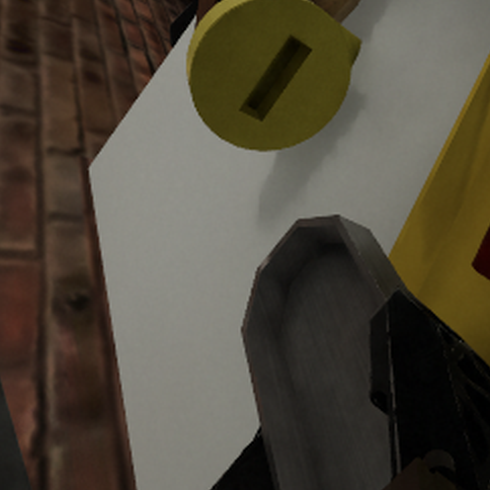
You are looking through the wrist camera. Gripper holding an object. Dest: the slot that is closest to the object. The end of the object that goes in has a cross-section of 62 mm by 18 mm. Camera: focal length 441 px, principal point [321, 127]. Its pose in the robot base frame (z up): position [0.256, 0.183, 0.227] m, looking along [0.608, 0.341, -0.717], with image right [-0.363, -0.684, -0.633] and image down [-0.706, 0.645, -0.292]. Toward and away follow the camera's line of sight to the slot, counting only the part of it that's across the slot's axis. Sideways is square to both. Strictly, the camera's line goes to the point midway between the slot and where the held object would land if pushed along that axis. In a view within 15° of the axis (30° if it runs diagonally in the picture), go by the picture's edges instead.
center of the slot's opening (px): [275, 79]
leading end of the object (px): [293, 250]
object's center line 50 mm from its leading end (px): [334, 355]
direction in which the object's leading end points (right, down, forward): [-0.32, -0.46, 0.83]
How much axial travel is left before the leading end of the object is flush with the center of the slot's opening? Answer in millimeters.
Hard to tell from this far: roughly 139 to 171 mm. A closer look would settle it.
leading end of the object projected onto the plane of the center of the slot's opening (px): [233, 106]
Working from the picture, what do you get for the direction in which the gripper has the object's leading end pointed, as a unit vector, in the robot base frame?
[0.95, 0.21, -0.25]
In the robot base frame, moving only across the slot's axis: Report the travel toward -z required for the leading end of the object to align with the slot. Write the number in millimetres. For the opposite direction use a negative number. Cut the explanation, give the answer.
+14.1
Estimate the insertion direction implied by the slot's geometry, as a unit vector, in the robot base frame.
[0.94, 0.22, -0.25]
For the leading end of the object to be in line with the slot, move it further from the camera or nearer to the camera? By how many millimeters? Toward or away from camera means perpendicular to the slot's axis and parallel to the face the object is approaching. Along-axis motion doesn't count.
nearer, 3.0 mm
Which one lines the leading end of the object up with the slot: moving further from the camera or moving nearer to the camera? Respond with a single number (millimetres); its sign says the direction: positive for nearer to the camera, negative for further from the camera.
+3.0
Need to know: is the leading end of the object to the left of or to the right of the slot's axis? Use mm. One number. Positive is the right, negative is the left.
-34.2
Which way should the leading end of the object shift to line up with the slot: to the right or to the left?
right
